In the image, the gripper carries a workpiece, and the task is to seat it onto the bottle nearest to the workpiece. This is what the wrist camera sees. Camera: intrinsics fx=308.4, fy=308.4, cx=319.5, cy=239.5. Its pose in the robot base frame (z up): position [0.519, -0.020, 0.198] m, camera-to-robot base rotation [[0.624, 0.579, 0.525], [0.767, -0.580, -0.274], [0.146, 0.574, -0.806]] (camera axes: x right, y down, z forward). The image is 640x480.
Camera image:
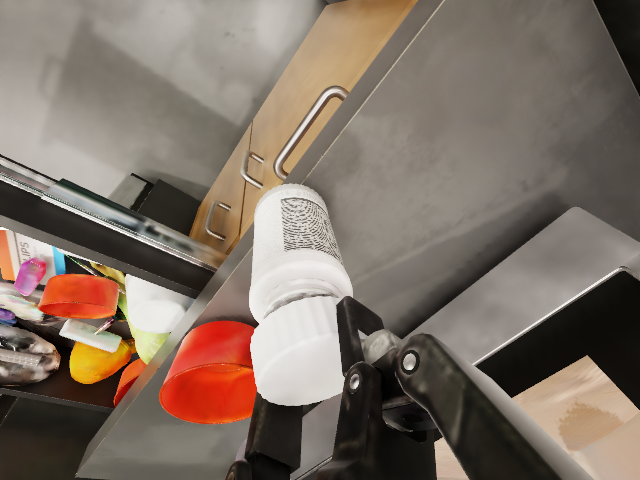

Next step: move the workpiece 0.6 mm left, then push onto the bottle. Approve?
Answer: Not yet. Swing the workpiece's rear end 7° left and 3° towards the camera, pivoting on its leading end. Then make that move, and slide it straight on.
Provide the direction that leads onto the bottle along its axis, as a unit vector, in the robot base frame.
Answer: [0.00, 0.00, -1.00]
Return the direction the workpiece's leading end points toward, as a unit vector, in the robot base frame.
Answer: [-0.11, -0.07, -0.99]
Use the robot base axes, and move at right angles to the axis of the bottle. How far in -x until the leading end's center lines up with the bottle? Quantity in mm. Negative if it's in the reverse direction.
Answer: 0.6
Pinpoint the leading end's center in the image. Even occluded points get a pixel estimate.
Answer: (307, 335)
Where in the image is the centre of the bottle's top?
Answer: (304, 324)
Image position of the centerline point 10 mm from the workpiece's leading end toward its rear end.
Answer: (313, 354)
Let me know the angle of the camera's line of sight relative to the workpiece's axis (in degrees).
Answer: 56
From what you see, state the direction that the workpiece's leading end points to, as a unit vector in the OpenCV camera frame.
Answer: [-0.27, -0.59, 0.76]
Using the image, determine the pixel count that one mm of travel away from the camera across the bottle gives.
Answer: 1.4
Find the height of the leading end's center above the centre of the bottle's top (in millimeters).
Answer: 6.0
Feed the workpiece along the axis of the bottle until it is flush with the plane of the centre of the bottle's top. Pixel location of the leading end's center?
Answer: (306, 324)
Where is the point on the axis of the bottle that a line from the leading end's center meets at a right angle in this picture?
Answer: (306, 335)
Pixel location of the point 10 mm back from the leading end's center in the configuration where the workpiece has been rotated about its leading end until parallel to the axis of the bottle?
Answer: (310, 354)
